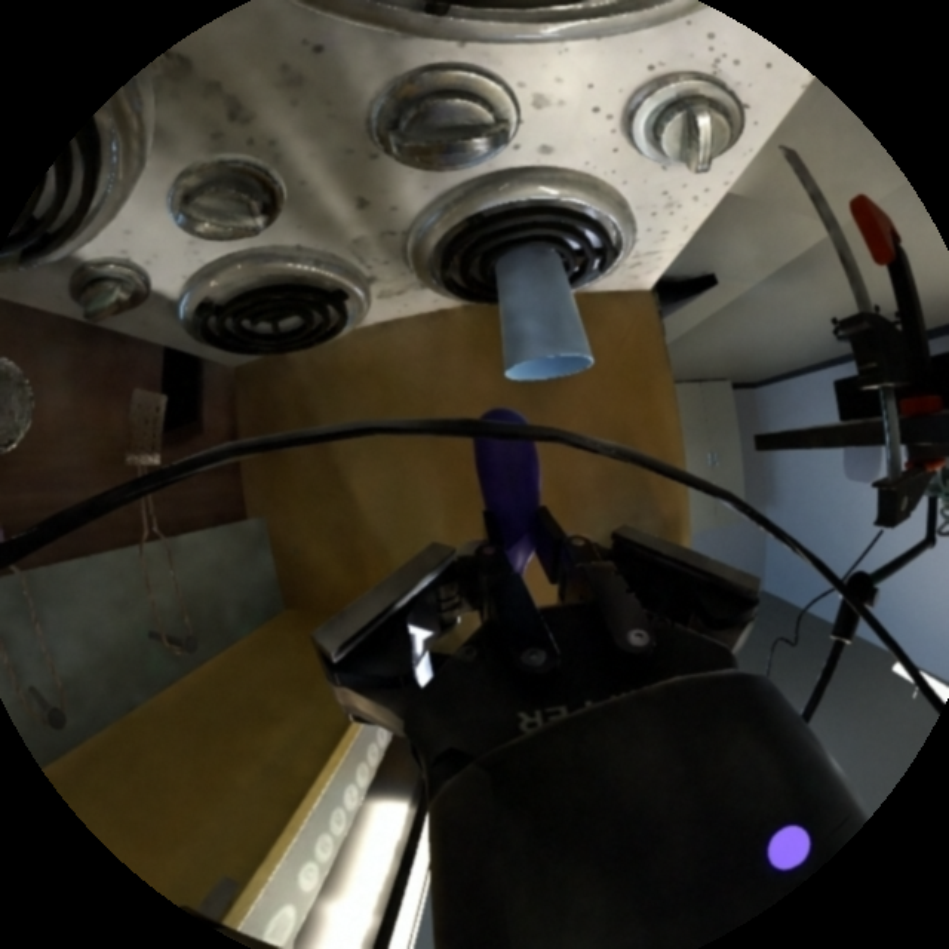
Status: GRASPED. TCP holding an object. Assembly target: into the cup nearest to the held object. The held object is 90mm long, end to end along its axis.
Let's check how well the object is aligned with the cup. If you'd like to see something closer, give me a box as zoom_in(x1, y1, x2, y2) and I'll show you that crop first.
zoom_in(290, 280, 680, 670)
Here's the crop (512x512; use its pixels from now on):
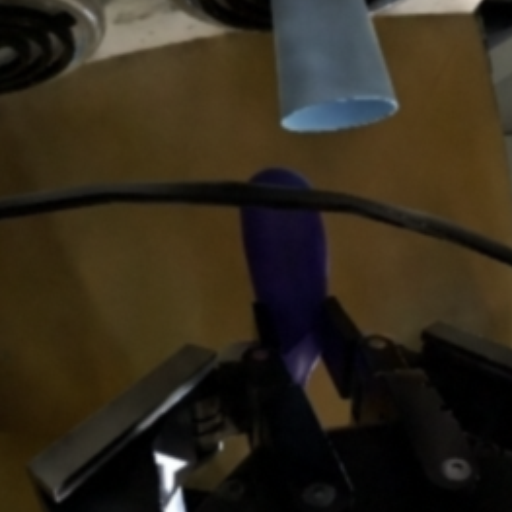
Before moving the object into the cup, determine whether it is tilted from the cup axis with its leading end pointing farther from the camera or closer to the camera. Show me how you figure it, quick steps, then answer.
If it were straight, the object would be seen about 82° from end-on
It's seen about 67° from end-on
Its back end leans 82 - 67 = 15° closer to the camera, so its leading end points farther from the camera
So: Farther
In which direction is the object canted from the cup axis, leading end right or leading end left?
Left
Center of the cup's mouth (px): (339, 116)
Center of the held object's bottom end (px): (271, 170)
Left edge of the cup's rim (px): (283, 124)
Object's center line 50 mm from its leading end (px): (291, 295)
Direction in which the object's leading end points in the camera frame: [-0.13, -0.97, 0.22]
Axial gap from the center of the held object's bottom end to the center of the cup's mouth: 19.0 mm
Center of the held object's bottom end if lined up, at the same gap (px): (347, 161)
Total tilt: 14°
